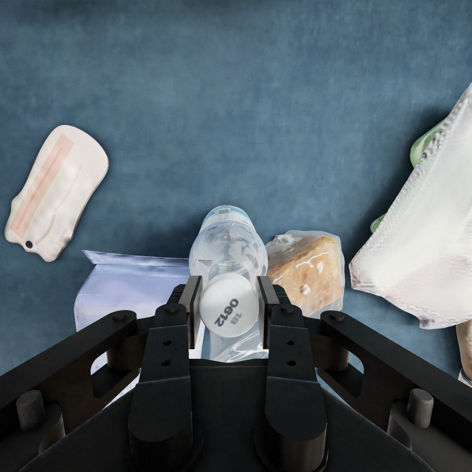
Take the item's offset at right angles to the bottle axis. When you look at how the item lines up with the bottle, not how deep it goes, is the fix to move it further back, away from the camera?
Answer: No

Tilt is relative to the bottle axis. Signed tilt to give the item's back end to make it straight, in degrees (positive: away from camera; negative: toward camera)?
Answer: +12°
